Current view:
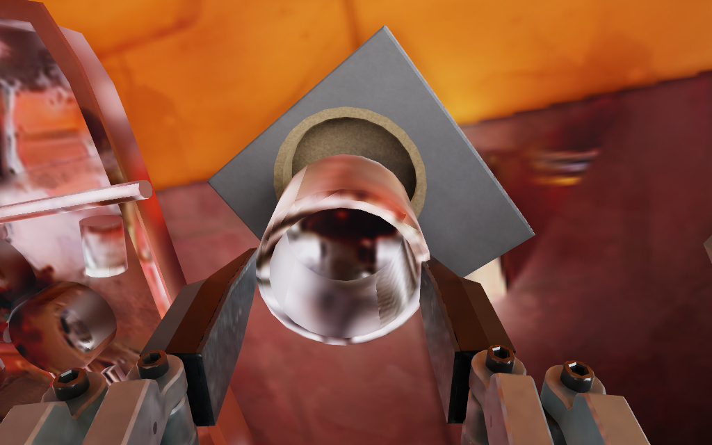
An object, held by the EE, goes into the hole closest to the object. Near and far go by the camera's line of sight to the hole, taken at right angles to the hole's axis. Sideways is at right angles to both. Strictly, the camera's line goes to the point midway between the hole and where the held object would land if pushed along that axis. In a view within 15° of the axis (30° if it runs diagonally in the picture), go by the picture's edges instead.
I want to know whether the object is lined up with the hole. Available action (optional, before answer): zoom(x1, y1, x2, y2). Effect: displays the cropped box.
zoom(250, 120, 520, 390)
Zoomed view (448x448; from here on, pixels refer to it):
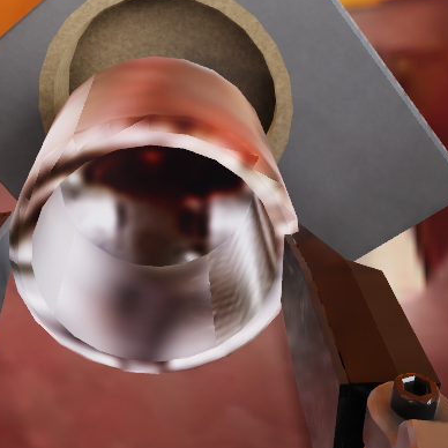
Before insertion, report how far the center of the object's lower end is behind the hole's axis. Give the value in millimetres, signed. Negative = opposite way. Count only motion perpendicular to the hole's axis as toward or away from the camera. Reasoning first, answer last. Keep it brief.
Leading end at [157, 165], hole at [163, 108]
Gap along the axis ≈ 7.5 mm
Pushed straight in, it lands at [162, 154]
Its miss has a component of 42.2 px away from the viewer
Scale that way ≈ 3.83 px/mm
Offset = 42.2 / 3.83 = 11.0 mm
=> +11.0
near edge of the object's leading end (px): [203, 65]
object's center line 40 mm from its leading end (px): [156, 245]
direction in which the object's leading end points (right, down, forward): [-0.02, -0.38, 0.93]
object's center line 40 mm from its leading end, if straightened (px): [125, 243]
